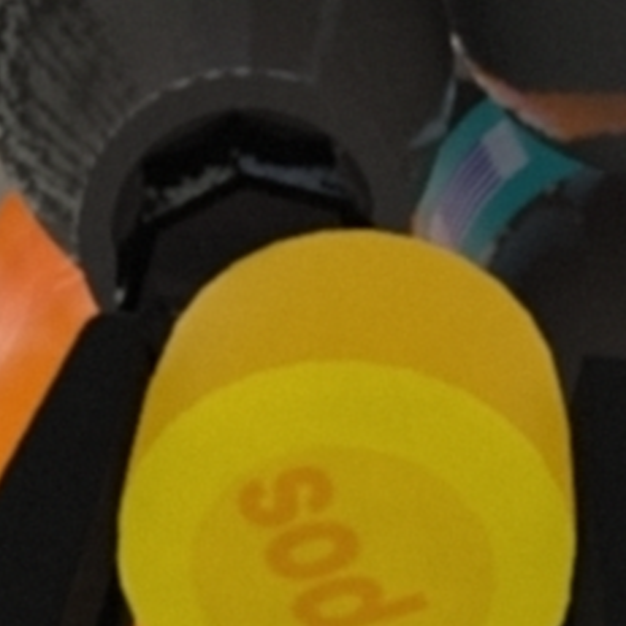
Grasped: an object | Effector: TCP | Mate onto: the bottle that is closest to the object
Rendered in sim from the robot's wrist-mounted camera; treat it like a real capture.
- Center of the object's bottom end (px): (356, 414)
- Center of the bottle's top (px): (256, 304)
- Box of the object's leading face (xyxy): [154, 229, 560, 581]
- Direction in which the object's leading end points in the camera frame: [0.08, -0.49, 0.87]
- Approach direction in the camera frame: [-0.08, -0.45, 0.89]
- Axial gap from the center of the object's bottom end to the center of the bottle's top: 28.3 mm

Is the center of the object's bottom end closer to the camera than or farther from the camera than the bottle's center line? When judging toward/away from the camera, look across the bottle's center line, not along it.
Closer

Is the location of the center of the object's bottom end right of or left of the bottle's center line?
Right

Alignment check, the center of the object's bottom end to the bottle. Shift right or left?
Left

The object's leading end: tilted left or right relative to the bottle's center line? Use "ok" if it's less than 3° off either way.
Right
